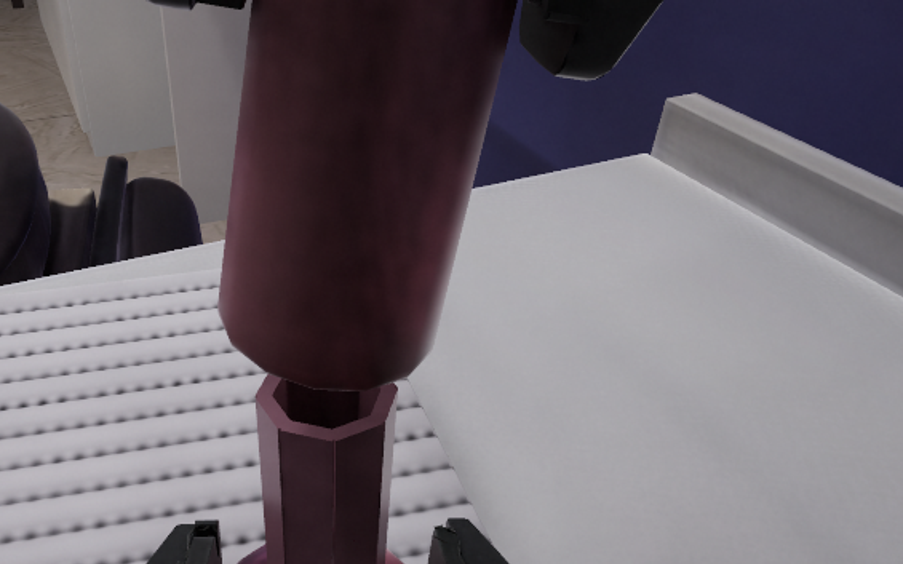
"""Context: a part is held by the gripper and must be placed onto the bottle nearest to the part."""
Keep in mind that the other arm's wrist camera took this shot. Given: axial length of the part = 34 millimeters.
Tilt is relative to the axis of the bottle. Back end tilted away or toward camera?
away

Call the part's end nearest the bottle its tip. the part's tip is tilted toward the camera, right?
yes

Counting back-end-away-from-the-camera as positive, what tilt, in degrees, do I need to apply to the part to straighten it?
-2 degrees

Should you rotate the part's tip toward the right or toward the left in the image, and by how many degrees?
Toward the right, 8°

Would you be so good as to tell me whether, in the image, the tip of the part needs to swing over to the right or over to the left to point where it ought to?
It needs to swing 8° over to the right.

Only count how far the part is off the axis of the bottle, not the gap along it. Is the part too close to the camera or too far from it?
Too close

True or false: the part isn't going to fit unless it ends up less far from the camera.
False

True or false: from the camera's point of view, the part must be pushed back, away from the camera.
True
